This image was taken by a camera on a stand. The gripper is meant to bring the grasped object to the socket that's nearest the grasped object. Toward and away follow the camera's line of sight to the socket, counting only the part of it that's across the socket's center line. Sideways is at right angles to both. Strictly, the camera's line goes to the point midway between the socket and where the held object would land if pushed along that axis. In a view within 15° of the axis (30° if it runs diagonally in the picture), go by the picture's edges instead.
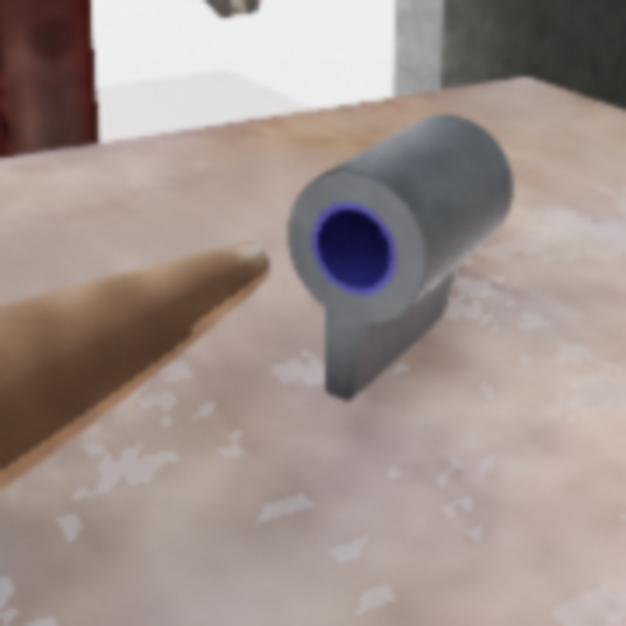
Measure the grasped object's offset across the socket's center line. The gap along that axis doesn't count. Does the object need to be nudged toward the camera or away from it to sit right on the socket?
Toward it
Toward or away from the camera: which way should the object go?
Toward the camera
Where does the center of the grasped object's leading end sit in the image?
(256, 260)
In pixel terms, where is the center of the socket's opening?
(353, 249)
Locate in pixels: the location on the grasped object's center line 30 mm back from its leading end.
(105, 338)
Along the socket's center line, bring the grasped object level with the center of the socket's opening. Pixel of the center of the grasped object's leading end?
(320, 221)
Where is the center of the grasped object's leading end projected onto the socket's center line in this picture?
(291, 291)
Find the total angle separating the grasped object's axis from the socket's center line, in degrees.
2°
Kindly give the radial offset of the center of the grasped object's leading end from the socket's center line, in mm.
7 mm
